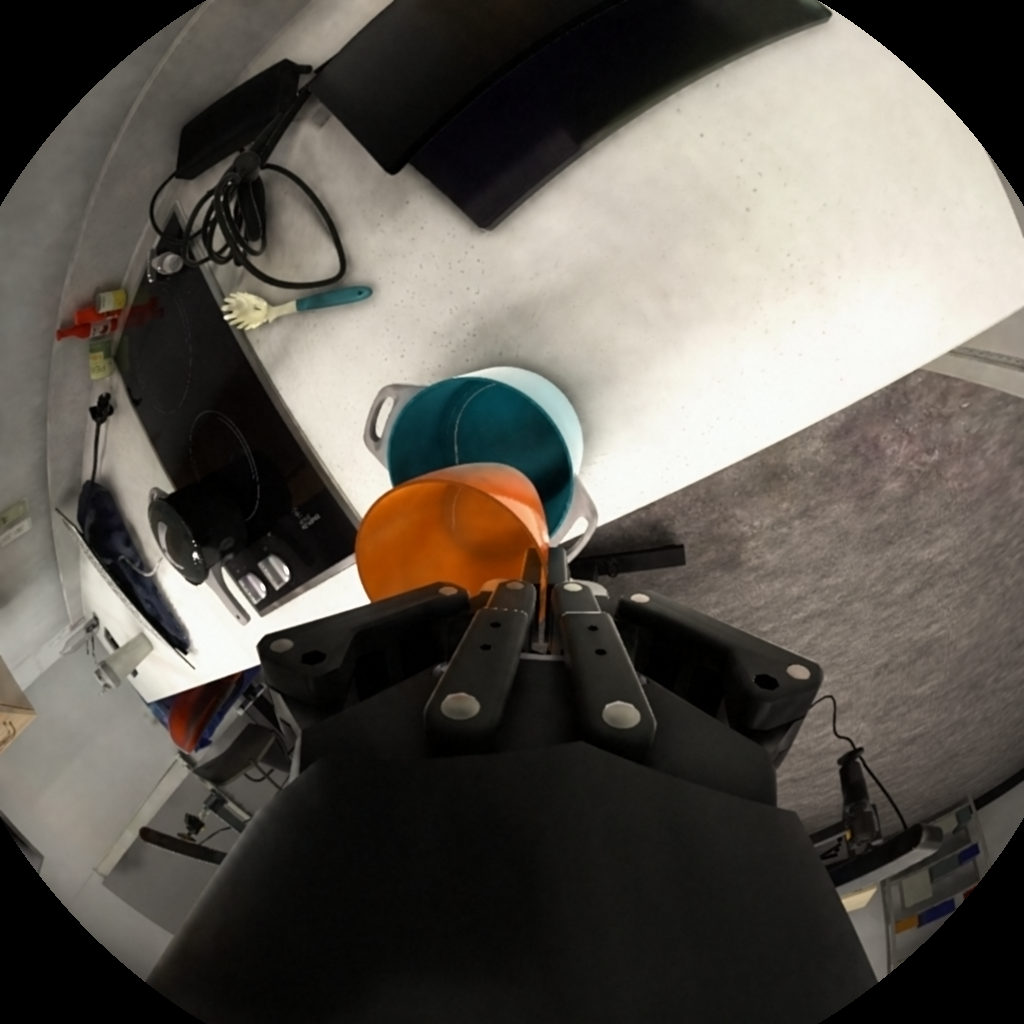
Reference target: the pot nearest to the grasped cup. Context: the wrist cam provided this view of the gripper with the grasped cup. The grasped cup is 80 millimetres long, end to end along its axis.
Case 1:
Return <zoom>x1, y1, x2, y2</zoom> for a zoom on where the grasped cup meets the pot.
<zoom>300, 160, 770, 630</zoom>
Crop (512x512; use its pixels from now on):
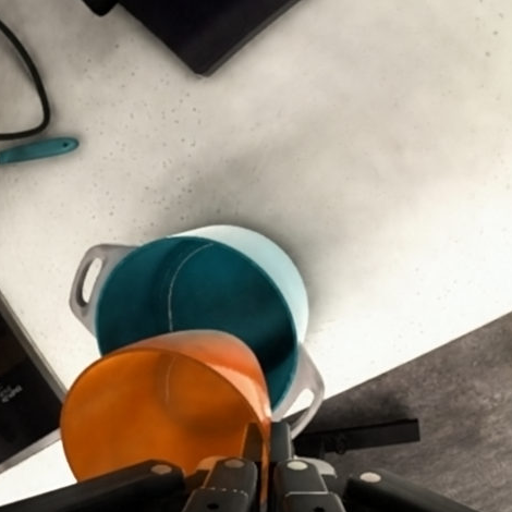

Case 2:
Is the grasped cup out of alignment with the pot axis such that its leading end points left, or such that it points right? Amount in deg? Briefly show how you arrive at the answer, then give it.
Leading end at x=213, y=377
50 mm back along its center line: x=182, y=420
If it were straight, that would be at x=176, y=429
The difference has a component of 6.9 px right
At about 2.35 px/mm, that's 6.9 / 2.35 = 2.9 mm
Its tail end leans asin(2.9 / 50) = 3° that way, so its leading end points left
=> 3° left

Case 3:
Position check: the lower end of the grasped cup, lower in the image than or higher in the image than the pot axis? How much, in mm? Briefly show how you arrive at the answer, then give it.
Leading end at x=213, y=377, pot at x=188, y=344
Gap along the axis ≈ 11.0 mm
Pushed straight in, it lands at x=219, y=368
Its miss has a component of 20.5 px down in the image
Scale that way ≈ 1.78 px/mm
Offset = 20.5 / 1.78 = 11.5 mm
=> 11.5 mm lower

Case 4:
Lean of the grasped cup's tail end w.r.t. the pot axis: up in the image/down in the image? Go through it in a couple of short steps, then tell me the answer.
Leading end at x=213, y=377
50 mm back along its center line: x=182, y=420
If it were straight, that would be at x=176, y=429
The difference has a component of 9.3 px up in the image
At about 2.13 px/mm, that's 9.3 / 2.13 = 4.4 mm
Its tail end leans asin(4.4 / 50) = 5° that way, so its leading end points down in the image
=> Up

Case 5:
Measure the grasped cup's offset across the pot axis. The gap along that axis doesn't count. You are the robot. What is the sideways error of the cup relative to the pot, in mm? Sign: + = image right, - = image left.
+16.5 mm

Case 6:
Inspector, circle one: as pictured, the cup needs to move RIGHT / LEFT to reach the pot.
Left
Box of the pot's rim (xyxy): [98, 239, 294, 435]
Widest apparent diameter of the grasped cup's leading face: 99 px
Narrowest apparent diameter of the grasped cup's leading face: 89 px
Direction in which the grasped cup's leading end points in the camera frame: [0.21, -0.35, 0.91]
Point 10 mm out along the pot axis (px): x=181, y=351
